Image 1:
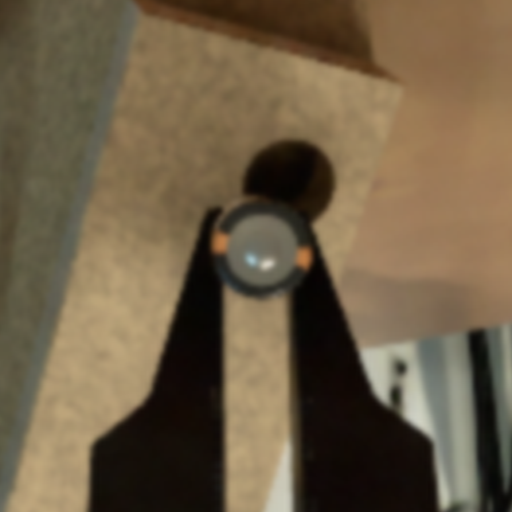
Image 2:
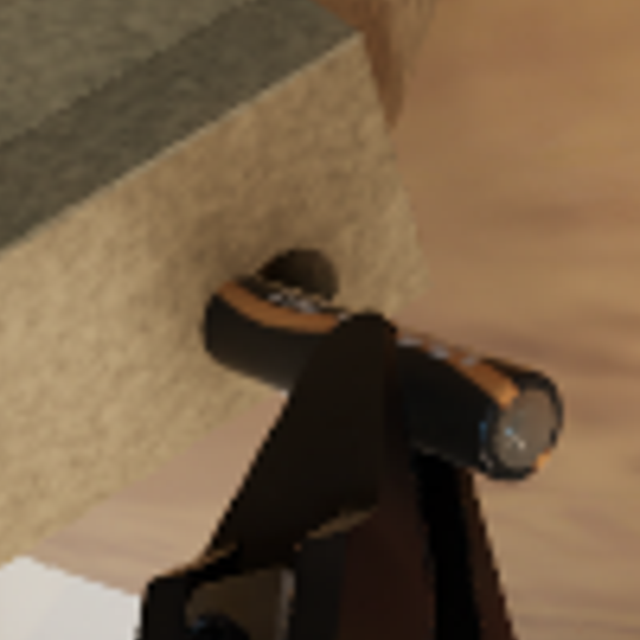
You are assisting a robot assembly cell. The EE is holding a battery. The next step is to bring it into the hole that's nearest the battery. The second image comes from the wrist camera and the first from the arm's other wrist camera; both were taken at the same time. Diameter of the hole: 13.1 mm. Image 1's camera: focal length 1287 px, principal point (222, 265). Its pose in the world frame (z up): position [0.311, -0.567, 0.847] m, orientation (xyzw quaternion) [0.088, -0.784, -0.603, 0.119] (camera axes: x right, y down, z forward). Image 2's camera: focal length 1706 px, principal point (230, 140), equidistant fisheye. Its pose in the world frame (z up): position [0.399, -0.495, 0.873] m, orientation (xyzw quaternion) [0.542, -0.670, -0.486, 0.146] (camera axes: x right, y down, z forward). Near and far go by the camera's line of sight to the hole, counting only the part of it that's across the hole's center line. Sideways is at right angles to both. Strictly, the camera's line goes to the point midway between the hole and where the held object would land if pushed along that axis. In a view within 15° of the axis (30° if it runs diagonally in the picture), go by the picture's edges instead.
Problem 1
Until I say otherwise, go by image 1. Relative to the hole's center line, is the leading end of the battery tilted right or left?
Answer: right
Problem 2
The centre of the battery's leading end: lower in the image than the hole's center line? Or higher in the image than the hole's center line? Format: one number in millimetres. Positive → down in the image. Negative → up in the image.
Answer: 5.8
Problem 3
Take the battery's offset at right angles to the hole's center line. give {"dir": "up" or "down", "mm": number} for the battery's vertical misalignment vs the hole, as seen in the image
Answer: {"dir": "down", "mm": 5.8}
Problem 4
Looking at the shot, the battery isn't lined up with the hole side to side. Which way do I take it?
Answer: Right
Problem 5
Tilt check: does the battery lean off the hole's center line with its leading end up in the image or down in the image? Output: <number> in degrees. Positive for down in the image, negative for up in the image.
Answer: 15.1
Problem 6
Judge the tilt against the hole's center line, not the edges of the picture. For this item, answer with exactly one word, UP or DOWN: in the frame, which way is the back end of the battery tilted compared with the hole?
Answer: UP
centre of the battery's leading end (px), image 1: (248, 233)
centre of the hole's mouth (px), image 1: (289, 185)
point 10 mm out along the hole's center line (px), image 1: (305, 205)
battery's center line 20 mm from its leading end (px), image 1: (254, 240)
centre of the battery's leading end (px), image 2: (236, 321)
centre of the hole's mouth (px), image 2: (287, 299)
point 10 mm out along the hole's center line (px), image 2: (336, 345)
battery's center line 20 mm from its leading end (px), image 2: (355, 366)
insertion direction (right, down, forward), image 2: [-0.49, -0.43, 0.76]
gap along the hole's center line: 2.9 mm
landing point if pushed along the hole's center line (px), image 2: (222, 307)
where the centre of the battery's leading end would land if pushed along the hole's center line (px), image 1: (244, 227)
